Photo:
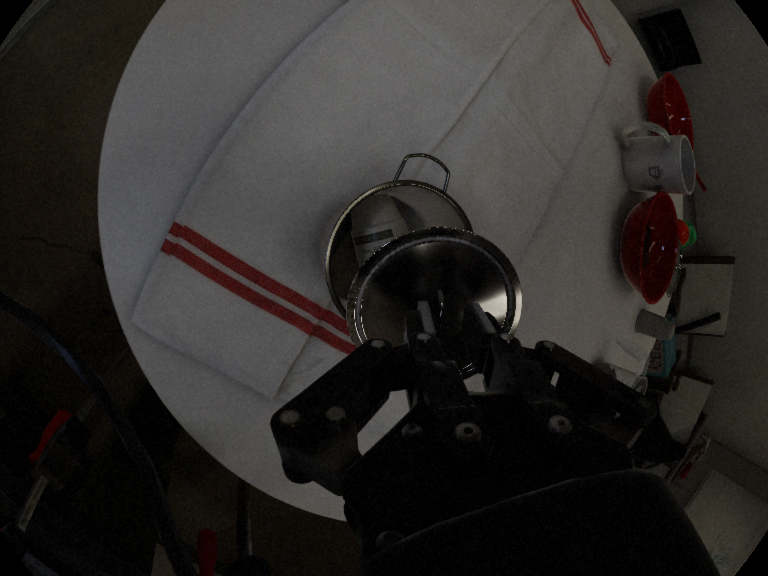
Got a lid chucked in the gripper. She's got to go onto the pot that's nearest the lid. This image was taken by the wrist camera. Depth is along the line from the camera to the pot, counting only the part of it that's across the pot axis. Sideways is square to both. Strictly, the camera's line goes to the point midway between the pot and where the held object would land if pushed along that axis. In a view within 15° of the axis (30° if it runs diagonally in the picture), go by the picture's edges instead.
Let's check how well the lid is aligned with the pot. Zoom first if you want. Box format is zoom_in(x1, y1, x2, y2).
zoom_in(210, 120, 580, 490)
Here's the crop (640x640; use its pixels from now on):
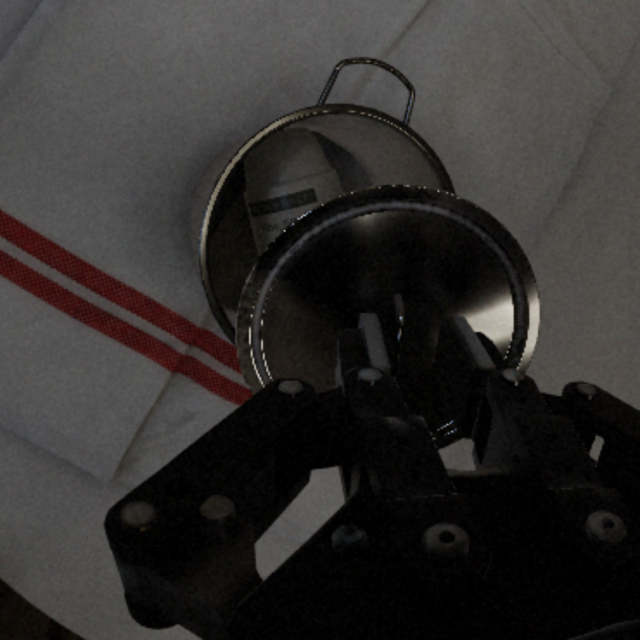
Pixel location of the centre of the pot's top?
[344, 248]
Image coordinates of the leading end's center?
[391, 336]
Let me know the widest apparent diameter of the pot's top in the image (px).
285 px
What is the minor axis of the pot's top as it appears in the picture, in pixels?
259 px
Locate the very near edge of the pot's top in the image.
[215, 180]
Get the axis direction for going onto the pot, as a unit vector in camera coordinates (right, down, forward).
[-0.32, -0.22, 0.92]
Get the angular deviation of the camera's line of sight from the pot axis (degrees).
24.9 degrees
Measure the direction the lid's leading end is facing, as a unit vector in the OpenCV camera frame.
[0.02, -0.38, 0.92]
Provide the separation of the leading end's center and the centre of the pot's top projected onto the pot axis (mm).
16 mm
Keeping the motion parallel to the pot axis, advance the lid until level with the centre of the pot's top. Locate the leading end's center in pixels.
[369, 322]
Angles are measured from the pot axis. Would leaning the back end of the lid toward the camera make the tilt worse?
Yes
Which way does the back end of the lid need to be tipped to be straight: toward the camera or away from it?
The back end needs to be tipped away from the camera.
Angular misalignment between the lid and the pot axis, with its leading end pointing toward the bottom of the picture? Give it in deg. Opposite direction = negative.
-17.3
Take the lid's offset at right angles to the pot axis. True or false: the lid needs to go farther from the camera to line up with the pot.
False
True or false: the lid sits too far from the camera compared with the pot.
True
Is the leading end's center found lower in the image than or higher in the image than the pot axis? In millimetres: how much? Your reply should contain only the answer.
Lower, 18 mm
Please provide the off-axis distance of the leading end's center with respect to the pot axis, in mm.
28 mm
